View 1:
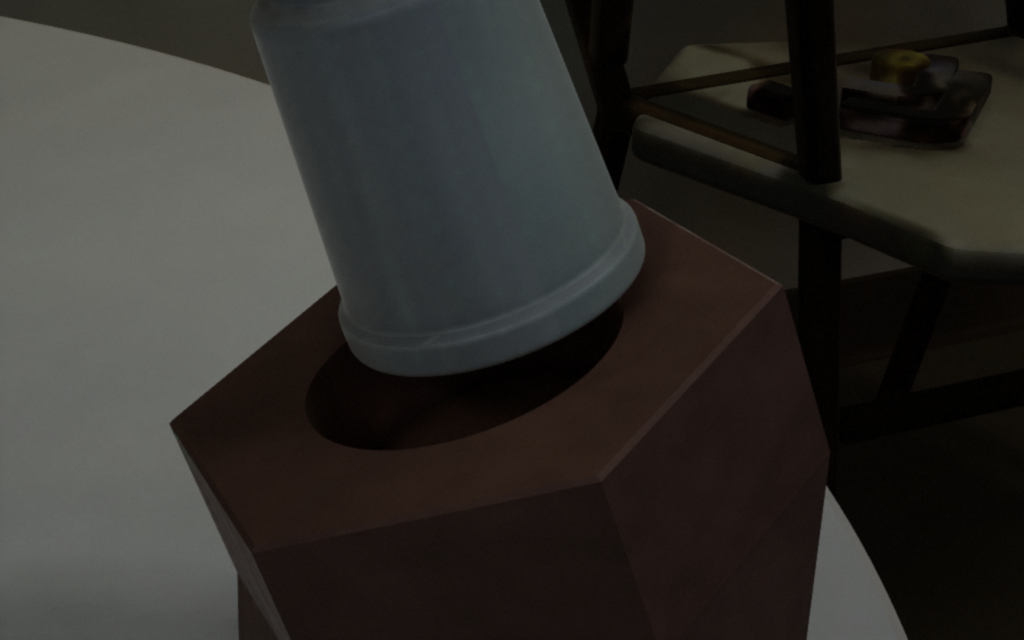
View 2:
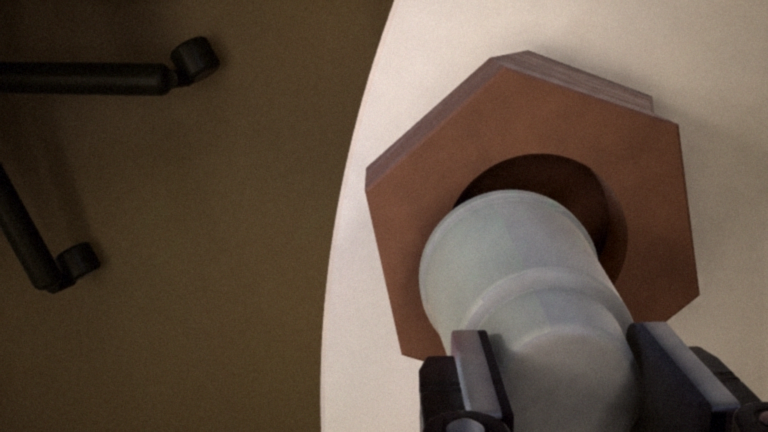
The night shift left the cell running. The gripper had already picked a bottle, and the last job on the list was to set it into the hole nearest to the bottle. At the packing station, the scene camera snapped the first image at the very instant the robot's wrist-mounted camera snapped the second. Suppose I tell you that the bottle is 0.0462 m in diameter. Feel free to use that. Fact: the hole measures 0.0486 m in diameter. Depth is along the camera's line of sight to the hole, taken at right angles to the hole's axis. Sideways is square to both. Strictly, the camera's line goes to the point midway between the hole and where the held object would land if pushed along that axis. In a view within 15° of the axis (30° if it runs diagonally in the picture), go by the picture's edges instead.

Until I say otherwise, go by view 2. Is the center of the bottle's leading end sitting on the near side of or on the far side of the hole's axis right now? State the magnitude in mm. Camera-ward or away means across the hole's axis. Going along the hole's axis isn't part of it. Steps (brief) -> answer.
View 2: leading end at [506, 274], hole at [535, 244]
View 1: leading end at [496, 293], hole at [462, 354]
Let g be the gap along the axis, d the offset away from view 2's camera, and s the offset to the right in view 2
s ≈ -10.4 mm
In view 2 it looks 3.0 mm out along the axis: 0.34 g + 0.94 d + 0.06 s = 3.0
In view 1 it looks 6.7 mm out along the axis: 0.9 g + 0.38 d - 0.22 s = 6.7
Solving: g = 3.9 mm, d = 2.5 mm
Answer: 2.5 mm to the far side
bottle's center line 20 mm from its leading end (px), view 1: [453, 174]
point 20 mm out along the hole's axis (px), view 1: [418, 234]
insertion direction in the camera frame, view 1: [0.30, 0.85, 0.43]
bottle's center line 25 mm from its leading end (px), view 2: [523, 309]
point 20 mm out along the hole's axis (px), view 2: [550, 268]
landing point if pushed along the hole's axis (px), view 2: [504, 270]
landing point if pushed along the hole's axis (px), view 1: [504, 315]
